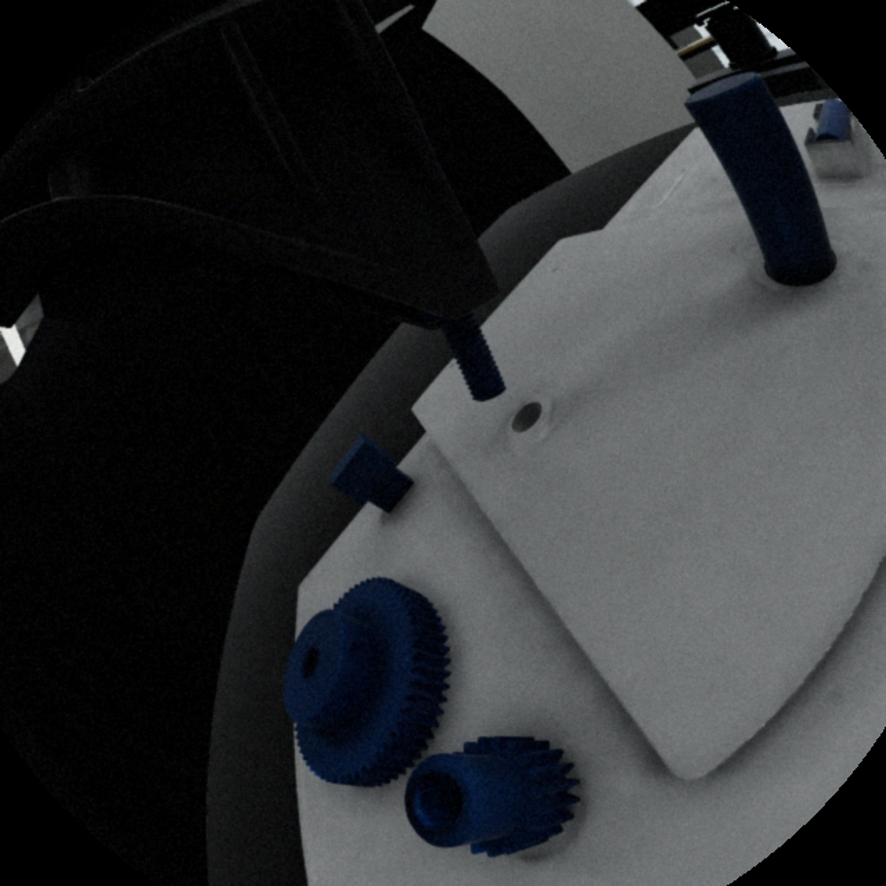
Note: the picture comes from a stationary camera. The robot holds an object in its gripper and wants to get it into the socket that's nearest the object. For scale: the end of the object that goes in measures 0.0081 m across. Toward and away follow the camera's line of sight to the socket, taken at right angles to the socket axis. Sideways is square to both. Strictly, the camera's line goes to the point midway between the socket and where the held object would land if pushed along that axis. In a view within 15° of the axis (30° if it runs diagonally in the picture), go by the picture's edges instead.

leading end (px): (489, 393)
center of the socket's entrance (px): (526, 416)
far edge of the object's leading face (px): (485, 390)
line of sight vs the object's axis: 72 degrees
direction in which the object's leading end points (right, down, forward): [0.42, 0.83, 0.37]
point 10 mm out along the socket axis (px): (499, 390)
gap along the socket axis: 11.1 mm
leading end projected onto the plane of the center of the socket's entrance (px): (520, 422)
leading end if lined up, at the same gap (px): (496, 387)
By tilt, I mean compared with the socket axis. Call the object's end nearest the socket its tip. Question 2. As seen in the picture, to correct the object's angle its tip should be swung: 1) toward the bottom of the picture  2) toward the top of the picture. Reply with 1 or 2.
2
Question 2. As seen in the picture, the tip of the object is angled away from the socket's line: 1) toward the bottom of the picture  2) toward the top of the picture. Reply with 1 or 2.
1
